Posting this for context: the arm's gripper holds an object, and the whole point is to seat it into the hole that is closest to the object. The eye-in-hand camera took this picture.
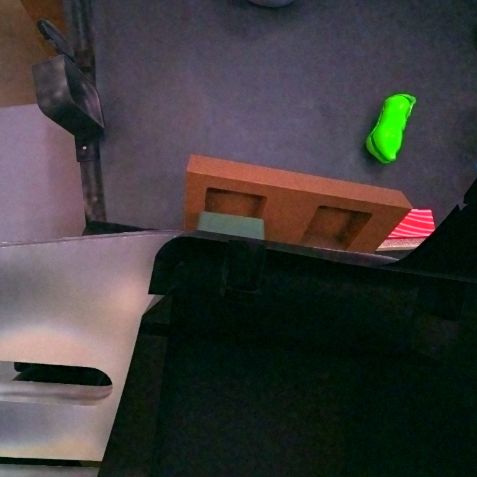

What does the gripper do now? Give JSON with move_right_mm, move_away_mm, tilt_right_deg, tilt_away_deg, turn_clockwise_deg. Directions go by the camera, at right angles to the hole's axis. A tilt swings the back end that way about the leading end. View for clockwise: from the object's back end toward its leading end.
{"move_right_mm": 1.8, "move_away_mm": -1.9, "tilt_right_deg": 1, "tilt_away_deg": -6, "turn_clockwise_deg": 2}
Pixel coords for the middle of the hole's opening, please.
(232, 215)
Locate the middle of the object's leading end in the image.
(228, 234)
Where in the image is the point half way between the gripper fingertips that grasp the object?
(226, 256)
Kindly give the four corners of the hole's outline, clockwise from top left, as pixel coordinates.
(206, 186), (268, 196), (254, 238), (201, 231)
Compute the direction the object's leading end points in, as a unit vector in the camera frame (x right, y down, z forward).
[0.04, -0.79, 0.62]
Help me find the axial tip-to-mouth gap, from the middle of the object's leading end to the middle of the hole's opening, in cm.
1.7 cm
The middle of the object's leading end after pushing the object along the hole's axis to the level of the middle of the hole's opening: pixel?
(229, 217)
